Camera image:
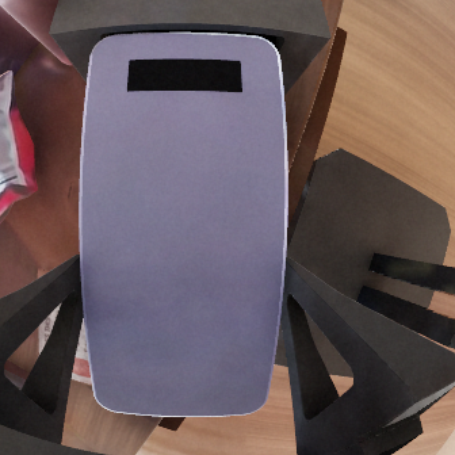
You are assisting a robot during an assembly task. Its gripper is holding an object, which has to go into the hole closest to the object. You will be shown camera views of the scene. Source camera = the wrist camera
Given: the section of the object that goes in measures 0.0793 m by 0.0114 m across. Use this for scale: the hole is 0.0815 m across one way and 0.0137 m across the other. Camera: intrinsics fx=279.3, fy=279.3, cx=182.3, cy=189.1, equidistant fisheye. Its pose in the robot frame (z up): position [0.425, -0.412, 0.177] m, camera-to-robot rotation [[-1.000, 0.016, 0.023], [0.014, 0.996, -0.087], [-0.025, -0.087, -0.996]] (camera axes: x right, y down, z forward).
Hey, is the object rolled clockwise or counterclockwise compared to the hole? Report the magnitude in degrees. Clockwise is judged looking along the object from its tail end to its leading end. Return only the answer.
0°
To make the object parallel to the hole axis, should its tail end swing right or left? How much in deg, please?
0°
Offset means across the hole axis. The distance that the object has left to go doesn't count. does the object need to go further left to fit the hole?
no
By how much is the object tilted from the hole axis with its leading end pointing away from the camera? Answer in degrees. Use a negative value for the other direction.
-3
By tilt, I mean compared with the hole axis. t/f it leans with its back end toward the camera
false
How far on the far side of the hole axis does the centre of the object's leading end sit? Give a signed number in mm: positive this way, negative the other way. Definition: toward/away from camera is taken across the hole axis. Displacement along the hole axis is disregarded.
-3.5
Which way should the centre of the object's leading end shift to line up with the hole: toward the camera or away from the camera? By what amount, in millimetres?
away, 3.5 mm
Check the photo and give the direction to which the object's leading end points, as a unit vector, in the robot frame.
[-0.03, -1.00, 0.06]
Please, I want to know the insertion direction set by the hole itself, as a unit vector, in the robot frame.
[-0.03, -1.00, 0.00]
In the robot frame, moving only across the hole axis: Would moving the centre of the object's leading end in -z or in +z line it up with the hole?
-z
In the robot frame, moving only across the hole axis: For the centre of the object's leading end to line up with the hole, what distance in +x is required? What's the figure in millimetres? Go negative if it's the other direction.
-3.2
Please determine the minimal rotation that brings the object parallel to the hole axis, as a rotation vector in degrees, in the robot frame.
[3, 0, 0]
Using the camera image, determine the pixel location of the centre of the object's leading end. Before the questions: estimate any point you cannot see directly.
[185, 37]
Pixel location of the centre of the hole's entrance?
[192, 38]
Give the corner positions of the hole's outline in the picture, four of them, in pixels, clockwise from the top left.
[98, 33], [287, 36], [278, 52], [106, 49]
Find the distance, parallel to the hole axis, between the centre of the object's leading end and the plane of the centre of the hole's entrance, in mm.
1.8 mm
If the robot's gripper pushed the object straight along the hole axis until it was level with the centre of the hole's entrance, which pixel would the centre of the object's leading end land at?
[185, 33]
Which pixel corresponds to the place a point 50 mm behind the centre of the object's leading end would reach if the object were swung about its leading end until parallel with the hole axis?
[182, 149]
